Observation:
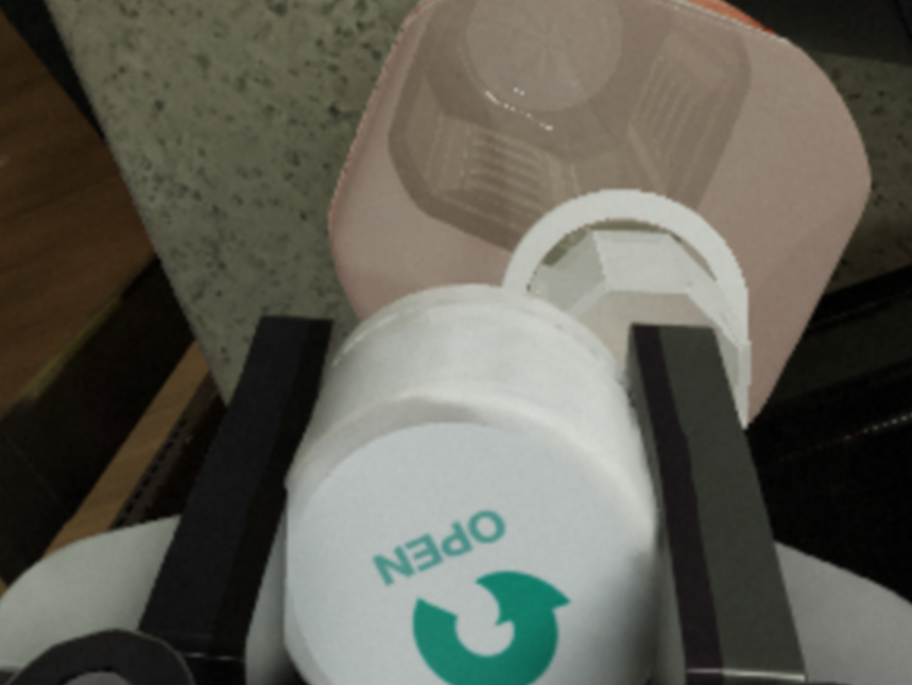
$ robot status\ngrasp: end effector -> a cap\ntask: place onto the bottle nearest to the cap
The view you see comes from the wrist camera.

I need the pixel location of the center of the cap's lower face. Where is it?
(477, 443)

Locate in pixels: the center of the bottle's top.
(644, 379)

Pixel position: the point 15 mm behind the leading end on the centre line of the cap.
(473, 536)

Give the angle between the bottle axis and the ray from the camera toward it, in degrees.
26

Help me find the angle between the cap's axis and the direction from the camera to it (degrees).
27

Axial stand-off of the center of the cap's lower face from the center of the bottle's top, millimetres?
22.4 mm

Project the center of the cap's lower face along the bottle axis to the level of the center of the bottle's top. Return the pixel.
(483, 343)

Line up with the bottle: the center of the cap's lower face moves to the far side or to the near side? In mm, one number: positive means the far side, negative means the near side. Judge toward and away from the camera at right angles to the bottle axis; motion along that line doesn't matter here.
5.8

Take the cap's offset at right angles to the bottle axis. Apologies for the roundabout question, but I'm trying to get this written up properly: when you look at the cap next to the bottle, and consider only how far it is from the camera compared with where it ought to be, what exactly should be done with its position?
Move it farther from the camera
